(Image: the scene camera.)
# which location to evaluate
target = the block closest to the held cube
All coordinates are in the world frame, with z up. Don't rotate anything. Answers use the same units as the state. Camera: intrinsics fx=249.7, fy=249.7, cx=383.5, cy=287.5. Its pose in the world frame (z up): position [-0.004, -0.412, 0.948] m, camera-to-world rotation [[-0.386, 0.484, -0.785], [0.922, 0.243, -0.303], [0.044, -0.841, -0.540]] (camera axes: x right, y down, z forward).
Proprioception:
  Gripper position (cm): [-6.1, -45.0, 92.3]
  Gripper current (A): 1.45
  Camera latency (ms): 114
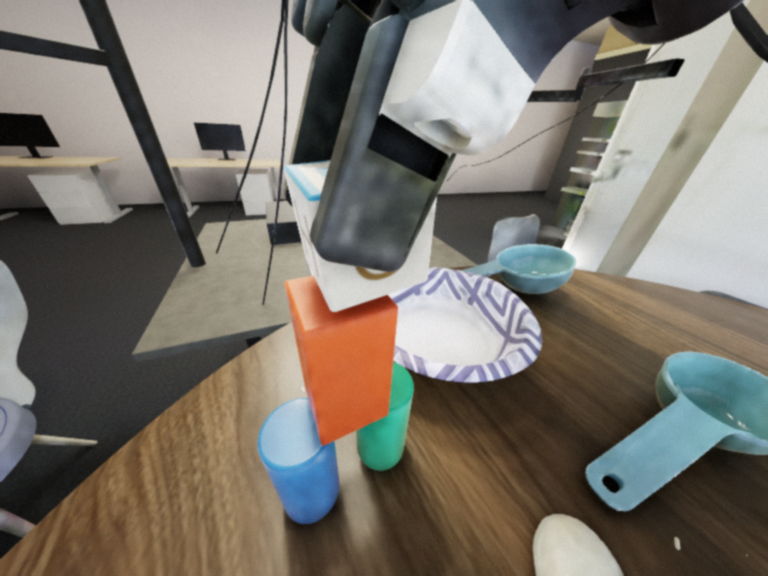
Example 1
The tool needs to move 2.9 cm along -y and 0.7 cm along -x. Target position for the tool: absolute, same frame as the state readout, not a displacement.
[-6.8, -47.9, 92.3]
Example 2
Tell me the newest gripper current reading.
1.45 A
